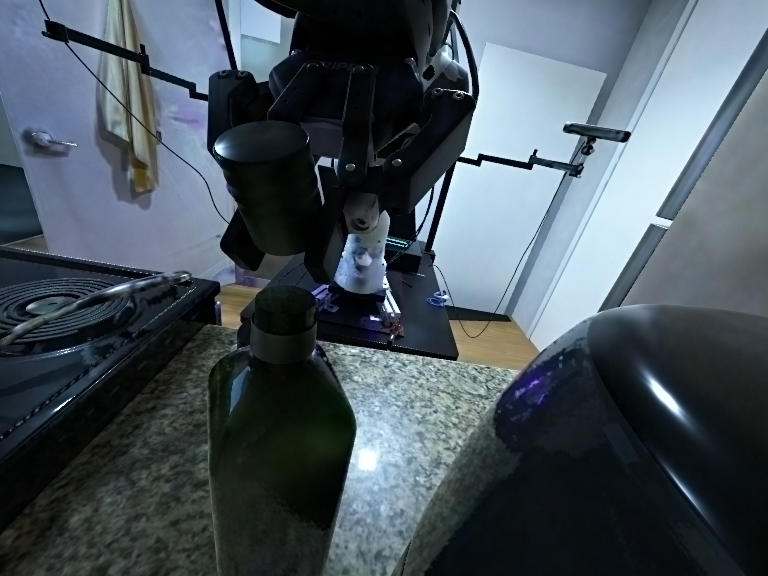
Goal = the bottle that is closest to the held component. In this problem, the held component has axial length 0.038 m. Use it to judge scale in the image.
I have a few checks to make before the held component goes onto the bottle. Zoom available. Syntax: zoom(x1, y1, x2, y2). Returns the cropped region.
zoom(180, 110, 430, 360)
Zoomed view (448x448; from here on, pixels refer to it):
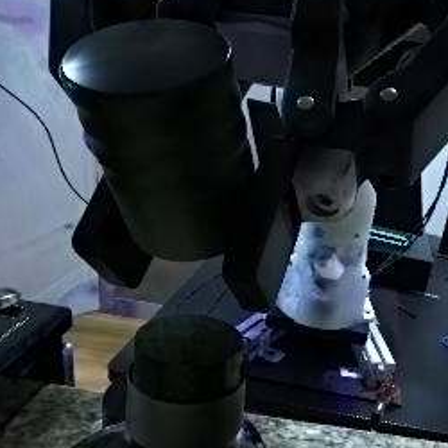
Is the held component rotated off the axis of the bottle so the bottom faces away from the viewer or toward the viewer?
away
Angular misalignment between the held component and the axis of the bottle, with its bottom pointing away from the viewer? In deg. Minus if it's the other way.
23
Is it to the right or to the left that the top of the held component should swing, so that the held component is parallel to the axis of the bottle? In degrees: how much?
right, 16°
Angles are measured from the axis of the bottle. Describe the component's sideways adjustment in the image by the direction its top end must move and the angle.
Right, 16°
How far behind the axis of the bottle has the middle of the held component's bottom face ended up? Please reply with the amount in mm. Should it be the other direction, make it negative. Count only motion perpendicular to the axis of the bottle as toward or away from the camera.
-0.2
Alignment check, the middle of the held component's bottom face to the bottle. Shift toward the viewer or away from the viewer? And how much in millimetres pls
away, 0.2 mm
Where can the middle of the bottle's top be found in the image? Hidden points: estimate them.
(191, 337)
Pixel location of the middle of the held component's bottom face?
(197, 216)
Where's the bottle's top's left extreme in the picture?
(134, 335)
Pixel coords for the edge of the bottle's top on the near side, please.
(189, 365)
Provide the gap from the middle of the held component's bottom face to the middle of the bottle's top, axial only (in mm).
33.2 mm
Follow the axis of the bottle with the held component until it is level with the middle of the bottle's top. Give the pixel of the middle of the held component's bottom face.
(189, 338)
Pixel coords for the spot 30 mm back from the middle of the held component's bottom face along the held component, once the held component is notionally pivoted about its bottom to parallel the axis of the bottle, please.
(205, 79)
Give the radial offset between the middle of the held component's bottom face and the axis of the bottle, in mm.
0.3 mm
